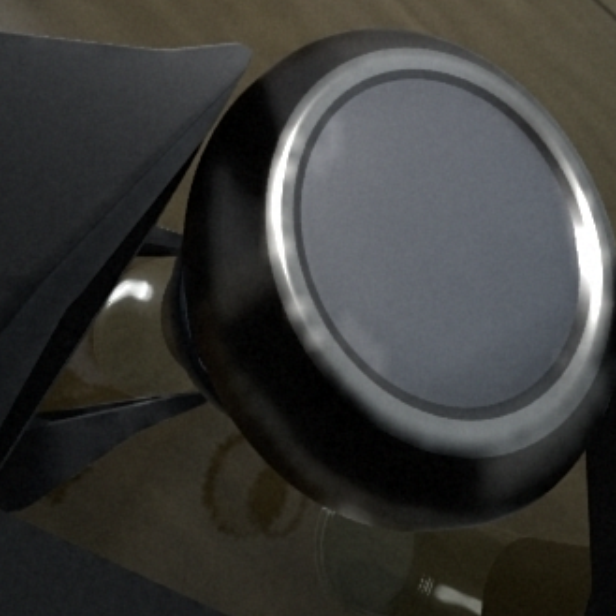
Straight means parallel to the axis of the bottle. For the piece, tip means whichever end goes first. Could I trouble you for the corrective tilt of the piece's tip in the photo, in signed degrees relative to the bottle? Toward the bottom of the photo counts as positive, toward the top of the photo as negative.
-4°
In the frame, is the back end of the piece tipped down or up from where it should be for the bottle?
up
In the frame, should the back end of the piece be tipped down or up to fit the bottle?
down
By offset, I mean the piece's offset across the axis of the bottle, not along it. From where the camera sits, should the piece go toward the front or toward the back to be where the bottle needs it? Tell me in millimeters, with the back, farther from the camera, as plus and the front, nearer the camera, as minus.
+12.2 mm
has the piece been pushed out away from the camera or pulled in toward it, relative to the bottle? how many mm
pulled in toward the camera, 12.2 mm
